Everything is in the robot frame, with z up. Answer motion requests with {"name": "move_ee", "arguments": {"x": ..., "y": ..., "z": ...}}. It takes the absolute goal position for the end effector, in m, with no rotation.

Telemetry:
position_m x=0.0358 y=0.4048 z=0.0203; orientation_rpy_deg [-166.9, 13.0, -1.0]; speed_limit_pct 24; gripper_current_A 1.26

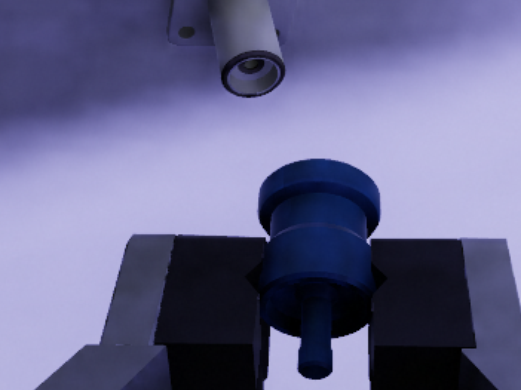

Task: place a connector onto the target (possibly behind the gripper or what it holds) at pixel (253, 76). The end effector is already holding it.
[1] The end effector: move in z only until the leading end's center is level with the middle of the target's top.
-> {"name": "move_ee", "arguments": {"x": 0.0358, "y": 0.4048, "z": -0.0012}}
